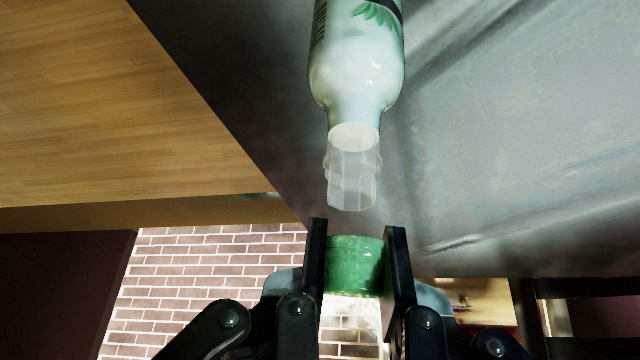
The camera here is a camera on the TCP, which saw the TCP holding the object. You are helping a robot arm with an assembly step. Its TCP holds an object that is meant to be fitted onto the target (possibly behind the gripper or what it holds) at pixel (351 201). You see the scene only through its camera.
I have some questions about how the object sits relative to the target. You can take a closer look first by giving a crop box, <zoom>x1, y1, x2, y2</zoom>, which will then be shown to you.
<zoom>250, 160, 430, 340</zoom>
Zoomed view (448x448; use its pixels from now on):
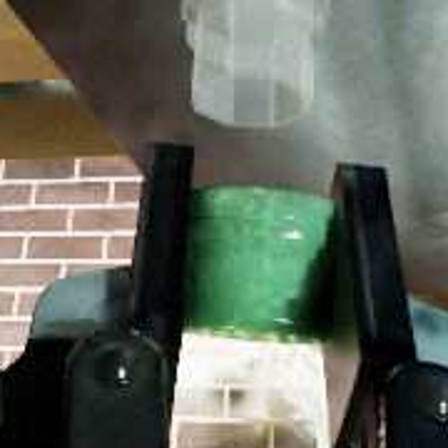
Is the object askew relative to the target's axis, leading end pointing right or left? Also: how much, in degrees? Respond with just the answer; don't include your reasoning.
right, 1°
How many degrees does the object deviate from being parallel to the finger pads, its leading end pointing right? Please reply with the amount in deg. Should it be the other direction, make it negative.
-1
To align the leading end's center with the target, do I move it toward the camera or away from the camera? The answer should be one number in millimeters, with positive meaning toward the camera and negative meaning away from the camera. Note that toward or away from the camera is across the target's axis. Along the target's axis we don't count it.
-2.3
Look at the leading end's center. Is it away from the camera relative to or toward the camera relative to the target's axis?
toward
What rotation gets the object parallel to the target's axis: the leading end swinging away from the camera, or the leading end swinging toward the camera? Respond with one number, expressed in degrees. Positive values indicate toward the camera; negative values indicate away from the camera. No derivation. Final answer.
-10
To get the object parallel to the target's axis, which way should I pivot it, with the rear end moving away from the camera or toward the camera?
toward
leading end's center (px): (258, 203)
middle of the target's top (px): (251, 102)
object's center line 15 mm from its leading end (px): (253, 303)
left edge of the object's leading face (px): (176, 197)
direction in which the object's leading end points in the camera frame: [0.08, -0.94, 0.32]
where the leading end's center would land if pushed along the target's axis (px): (261, 96)
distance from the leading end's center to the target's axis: 2.8 mm
